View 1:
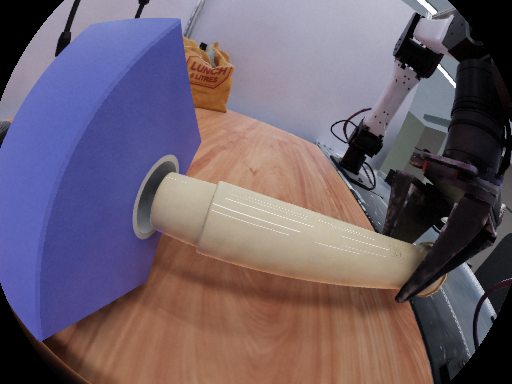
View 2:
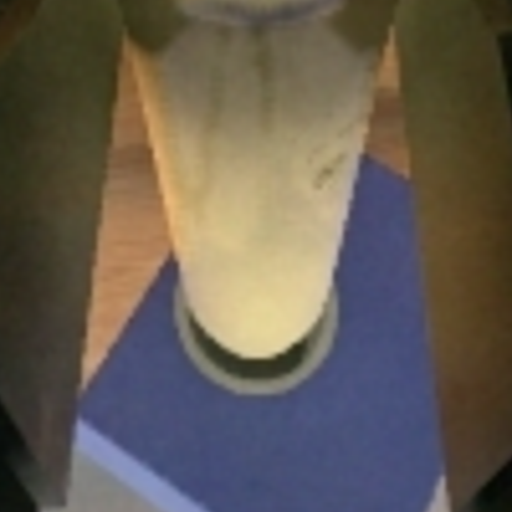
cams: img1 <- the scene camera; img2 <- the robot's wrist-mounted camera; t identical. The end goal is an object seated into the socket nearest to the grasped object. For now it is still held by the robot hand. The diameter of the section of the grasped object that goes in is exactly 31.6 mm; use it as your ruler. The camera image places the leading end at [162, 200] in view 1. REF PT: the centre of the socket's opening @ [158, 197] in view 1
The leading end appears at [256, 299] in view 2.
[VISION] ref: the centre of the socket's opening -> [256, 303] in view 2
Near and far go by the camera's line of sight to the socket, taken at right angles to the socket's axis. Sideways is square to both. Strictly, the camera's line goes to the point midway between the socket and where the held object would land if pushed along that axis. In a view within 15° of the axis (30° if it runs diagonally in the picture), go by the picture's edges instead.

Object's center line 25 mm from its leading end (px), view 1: [217, 219]
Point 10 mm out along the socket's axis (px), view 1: [178, 206]
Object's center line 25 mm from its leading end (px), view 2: [256, 268]
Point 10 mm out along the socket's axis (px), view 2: [261, 292]
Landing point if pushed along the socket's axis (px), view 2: [256, 301]
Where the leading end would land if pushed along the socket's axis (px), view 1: [158, 198]

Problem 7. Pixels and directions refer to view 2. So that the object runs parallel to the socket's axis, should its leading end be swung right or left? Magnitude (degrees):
6 degrees left

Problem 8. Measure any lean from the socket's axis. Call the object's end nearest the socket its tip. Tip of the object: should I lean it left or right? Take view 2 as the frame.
Left.
